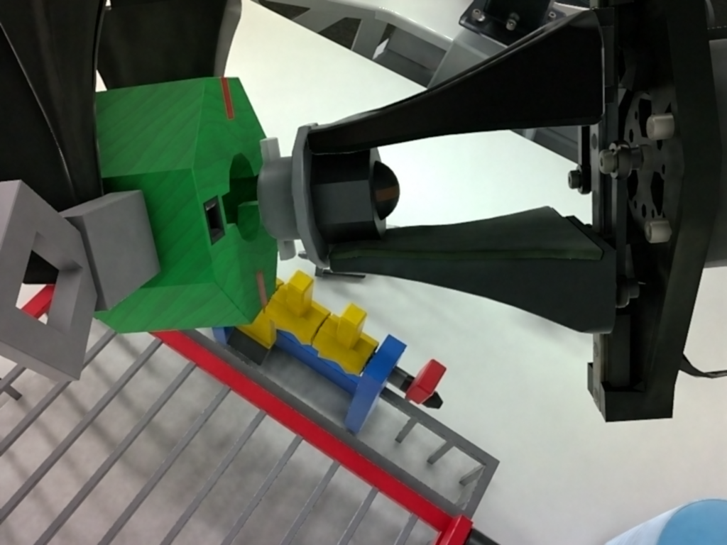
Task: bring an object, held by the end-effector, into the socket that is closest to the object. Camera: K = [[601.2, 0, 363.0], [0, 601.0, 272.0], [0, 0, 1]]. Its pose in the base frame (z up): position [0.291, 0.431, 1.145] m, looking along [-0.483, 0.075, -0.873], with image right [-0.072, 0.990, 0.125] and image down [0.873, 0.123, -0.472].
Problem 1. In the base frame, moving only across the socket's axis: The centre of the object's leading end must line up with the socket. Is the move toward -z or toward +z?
+z

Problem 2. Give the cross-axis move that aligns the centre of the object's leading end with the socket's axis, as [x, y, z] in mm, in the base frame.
[2.0, -1.2, 4.7]

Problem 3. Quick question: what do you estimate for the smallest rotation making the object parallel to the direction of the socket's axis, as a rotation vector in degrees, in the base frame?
[-3, -1, 2]

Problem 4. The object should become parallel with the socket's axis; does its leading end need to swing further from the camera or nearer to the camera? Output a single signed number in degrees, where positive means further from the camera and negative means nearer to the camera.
-4

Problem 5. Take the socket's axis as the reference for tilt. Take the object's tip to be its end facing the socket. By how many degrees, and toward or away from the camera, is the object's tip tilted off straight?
4 degrees, away from the camera.

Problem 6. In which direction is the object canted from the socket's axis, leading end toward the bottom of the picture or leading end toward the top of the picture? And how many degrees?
0°

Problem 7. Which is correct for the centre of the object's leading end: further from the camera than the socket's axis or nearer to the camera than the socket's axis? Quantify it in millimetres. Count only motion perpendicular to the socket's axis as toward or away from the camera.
further, 5.0 mm

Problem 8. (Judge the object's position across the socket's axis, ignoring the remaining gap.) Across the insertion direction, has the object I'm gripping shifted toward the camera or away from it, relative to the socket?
It has shifted away from the camera.

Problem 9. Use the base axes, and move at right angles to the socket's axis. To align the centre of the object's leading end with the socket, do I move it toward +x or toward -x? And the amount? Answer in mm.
+x, 2.0 mm

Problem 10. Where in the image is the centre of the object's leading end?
(270,200)

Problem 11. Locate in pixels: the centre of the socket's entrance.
(245,198)

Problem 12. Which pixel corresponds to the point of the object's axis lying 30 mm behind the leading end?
(371,191)

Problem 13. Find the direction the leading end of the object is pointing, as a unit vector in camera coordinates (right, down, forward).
[-0.98, 0.06, 0.19]

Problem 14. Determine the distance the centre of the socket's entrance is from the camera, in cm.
17.5 cm

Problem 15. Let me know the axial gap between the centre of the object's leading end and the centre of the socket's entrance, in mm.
5.8 mm

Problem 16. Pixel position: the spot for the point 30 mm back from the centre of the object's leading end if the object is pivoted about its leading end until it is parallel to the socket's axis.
(372,190)

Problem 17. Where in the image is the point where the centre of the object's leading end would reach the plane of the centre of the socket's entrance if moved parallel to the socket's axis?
(251,202)

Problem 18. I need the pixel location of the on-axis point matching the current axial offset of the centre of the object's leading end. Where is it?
(264,196)
